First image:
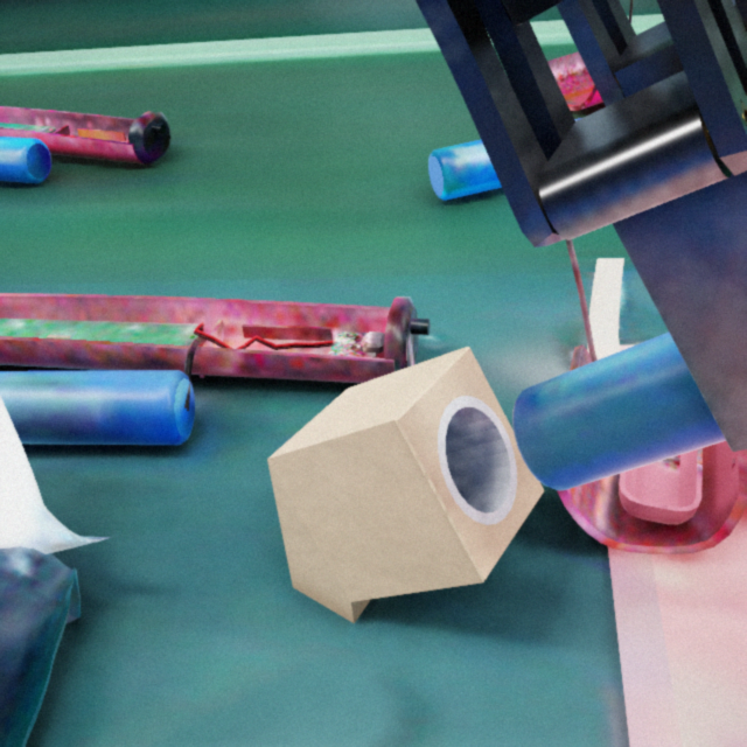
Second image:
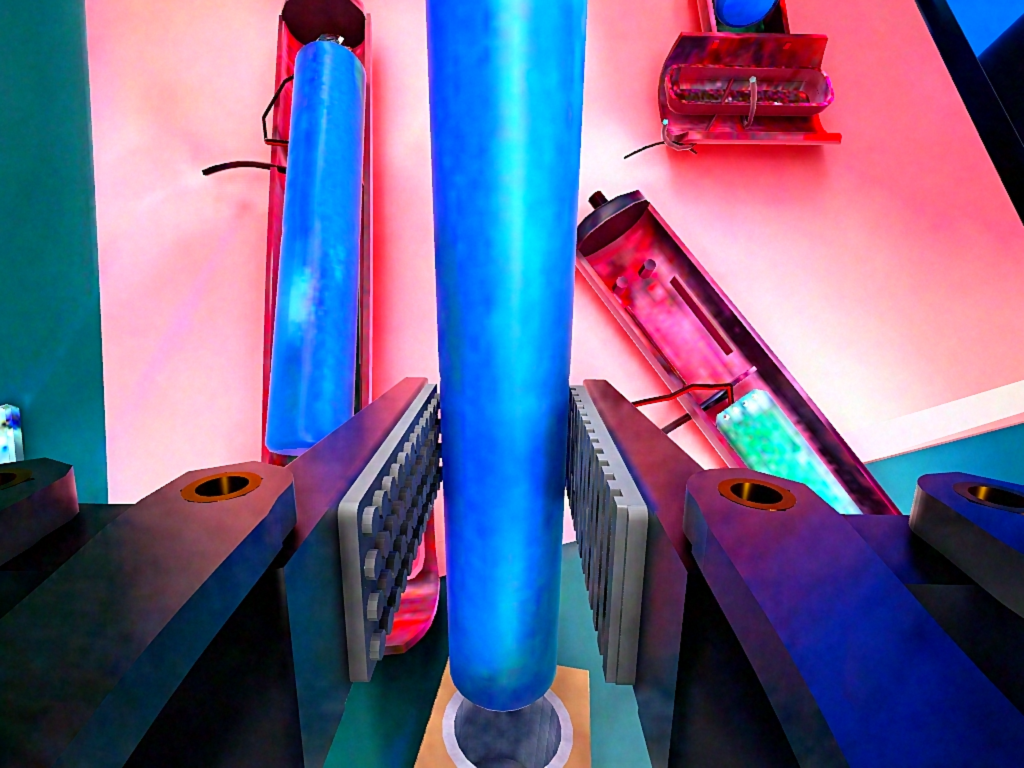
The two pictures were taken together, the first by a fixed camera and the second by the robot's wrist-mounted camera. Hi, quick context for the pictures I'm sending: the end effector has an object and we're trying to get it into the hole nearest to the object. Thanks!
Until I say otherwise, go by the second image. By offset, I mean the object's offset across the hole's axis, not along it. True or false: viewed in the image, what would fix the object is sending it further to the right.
True
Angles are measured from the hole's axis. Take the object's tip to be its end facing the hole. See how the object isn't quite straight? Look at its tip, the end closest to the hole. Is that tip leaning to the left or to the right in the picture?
Right
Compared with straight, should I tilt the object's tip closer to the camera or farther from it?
Closer to the camera.
